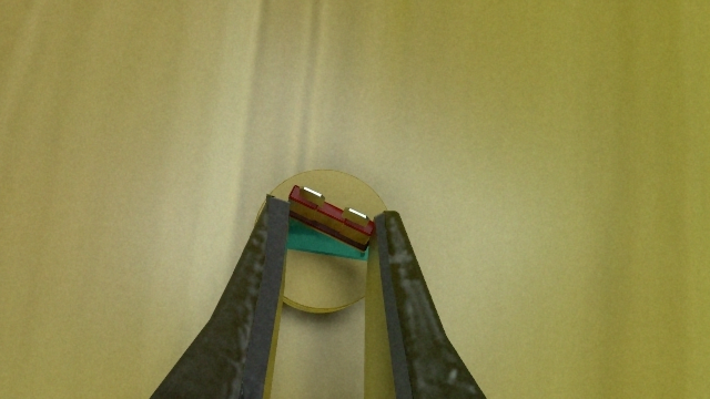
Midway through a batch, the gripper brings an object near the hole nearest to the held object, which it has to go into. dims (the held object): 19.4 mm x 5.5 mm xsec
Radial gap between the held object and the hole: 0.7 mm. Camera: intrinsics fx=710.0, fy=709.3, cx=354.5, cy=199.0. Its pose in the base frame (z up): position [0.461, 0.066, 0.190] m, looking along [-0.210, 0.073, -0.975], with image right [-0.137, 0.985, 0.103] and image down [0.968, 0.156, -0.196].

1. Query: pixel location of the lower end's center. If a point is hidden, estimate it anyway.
(328, 222)
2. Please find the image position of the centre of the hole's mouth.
(324, 237)
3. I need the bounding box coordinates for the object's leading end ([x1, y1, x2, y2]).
[281, 191, 374, 253]
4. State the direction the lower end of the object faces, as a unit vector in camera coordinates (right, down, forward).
[-0.10, 0.23, 0.97]
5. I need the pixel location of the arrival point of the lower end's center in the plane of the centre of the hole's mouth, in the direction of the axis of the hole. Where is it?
(322, 237)
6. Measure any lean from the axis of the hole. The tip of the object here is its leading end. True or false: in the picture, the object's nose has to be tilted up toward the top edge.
True
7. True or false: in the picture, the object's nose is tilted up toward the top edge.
False
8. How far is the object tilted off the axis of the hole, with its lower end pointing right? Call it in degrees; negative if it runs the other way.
0.2
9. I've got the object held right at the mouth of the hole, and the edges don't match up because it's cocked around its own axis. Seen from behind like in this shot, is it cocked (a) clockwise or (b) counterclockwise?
a
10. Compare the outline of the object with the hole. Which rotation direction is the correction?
Counterclockwise
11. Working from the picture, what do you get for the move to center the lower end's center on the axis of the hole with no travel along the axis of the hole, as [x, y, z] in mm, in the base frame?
[-0.1, 0.5, 0.0]
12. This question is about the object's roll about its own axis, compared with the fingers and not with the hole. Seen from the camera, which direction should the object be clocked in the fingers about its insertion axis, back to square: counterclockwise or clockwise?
counterclockwise
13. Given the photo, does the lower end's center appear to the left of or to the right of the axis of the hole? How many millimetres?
0.5 mm left
